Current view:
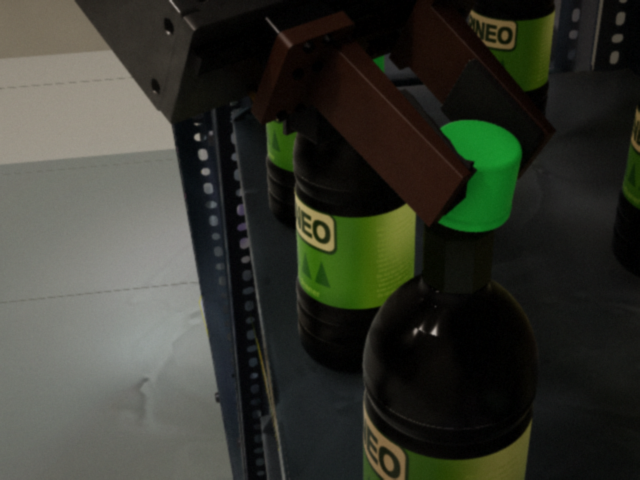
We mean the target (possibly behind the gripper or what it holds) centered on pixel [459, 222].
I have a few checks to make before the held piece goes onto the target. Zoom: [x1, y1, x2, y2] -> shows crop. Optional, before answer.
[400, 110, 570, 280]
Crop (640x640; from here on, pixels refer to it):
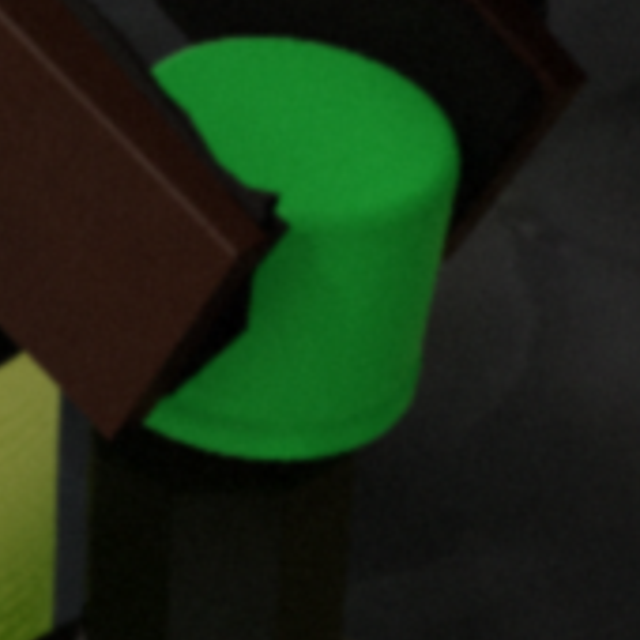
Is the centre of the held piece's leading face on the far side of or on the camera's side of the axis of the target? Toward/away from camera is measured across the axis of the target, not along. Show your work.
Leading end at [246, 354], target at [222, 423]
Gap along the axis ≈ 6.0 mm
Pushed straight on, it lands at [242, 410]
Its miss has a component of 13.8 px away from the camera
Scale that way ≈ 5.89 px/mm
Offset = 13.8 / 5.89 = 2.3 mm
Answer: far side
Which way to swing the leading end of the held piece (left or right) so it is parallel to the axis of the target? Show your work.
Leading end at [246, 354]
20 mm back along its center line: [285, 170]
If it were straight, that would be at [259, 156]
The difference has a component of 26.6 px right
At about 11.74 px/mm, that's 26.6 / 11.74 = 2.3 mm
Its top leans asin(2.3 / 20) = 7° that way, so its leading end points left
Answer: right
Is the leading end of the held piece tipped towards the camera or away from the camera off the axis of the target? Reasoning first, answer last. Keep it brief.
Leading end at [246, 354]
20 mm back along its center line: [285, 170]
If it were straight, that would be at [259, 156]
The difference has a component of 10.4 px towards the camera
At about 5.48 px/mm, that's 10.4 / 5.48 = 1.9 mm
Its top leans asin(1.9 / 20) = 5° that way, so its leading end points away from the camera
Answer: away
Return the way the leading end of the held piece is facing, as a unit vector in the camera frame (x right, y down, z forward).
[-0.07, 0.77, 0.64]
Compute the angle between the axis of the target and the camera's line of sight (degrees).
58 degrees
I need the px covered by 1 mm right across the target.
11.2
